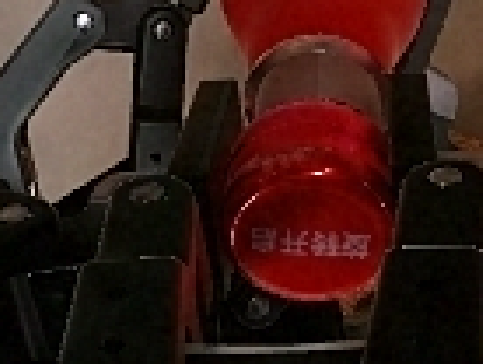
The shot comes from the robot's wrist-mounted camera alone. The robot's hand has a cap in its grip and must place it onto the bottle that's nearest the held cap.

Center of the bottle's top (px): (317, 154)
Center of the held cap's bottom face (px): (313, 170)
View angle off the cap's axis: 35.1°
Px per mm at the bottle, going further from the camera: 4.7
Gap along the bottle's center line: 7.2 mm
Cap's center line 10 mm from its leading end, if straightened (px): (312, 206)
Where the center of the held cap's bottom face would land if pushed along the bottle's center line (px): (314, 146)
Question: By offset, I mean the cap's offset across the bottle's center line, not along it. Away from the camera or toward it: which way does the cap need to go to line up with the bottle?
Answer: away
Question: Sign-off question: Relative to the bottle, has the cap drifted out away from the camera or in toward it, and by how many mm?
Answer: In toward the camera, 1.7 mm
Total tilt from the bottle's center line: 0.2°
